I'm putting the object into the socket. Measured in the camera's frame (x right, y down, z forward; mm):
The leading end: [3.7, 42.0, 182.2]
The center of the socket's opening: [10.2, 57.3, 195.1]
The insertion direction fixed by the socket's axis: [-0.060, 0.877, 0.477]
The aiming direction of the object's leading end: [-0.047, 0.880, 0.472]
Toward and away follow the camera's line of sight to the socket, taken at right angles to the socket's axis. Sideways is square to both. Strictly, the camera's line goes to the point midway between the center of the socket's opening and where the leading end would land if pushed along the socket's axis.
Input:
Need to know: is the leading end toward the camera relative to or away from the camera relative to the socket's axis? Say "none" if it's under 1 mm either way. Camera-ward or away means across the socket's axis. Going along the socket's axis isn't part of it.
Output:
toward

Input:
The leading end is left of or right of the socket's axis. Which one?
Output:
left

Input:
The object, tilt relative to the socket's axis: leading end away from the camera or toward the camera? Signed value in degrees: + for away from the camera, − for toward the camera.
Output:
-0.3

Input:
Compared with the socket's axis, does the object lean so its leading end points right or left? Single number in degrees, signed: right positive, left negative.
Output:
+0.8
